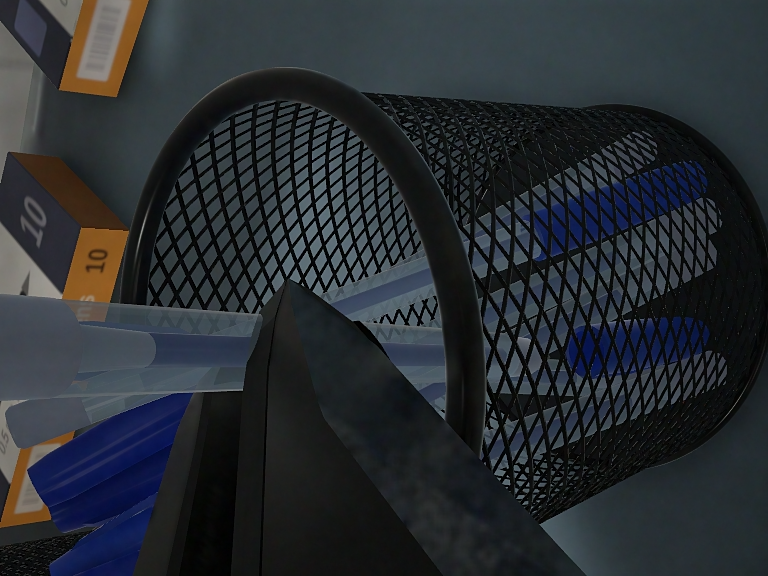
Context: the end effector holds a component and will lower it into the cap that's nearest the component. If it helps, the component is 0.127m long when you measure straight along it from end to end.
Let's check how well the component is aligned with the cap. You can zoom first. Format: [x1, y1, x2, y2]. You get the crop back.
[430, 220, 660, 450]
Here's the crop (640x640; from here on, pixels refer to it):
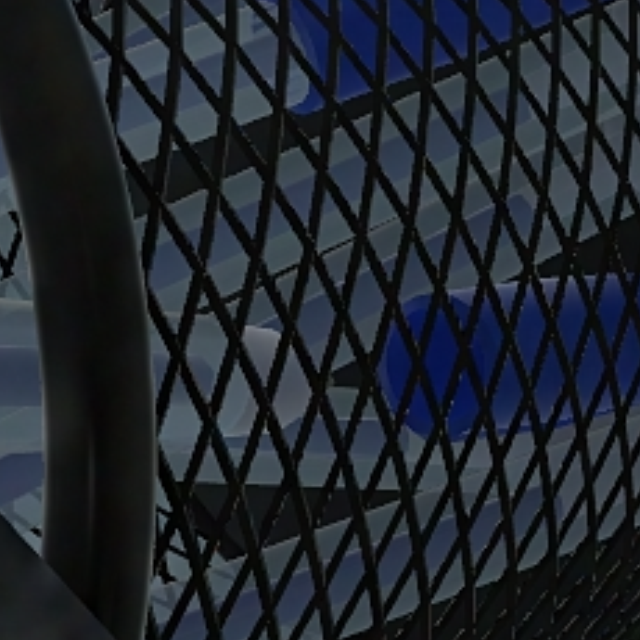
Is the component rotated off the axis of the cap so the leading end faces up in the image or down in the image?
Down
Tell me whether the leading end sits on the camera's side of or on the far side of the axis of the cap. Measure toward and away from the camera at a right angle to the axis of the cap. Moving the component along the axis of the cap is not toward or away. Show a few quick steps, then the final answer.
Leading end at (330, 381), cap at (435, 365)
Gap along the axis ≈ 2.8 mm
Pushed straight in, it lands at (355, 378)
Its miss has a component of 80.5 px away from the camera
Scale that way ≈ 12.62 px/mm
Offset = 80.5 / 12.62 = 6.4 mm
Answer: Far side
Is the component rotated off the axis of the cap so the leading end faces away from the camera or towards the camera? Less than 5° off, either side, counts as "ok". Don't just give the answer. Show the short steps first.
Leading end at (330, 381)
30 mm back along its center line: (156, 378)
If it were straight, that would be at (17, 428)
The difference has a component of 125.5 px towards the camera
At about 13.09 px/mm, that's 125.5 / 13.09 = 9.6 mm
Its back end leans asin(9.6 / 30) = 19° that way, so its leading end points away from the camera
Answer: Away
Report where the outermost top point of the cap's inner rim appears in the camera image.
(425, 307)
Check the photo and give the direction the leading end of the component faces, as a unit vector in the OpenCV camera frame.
[0.48, 0.07, 0.88]
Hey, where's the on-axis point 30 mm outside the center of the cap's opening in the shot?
(131, 410)
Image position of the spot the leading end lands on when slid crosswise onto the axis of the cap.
(409, 369)
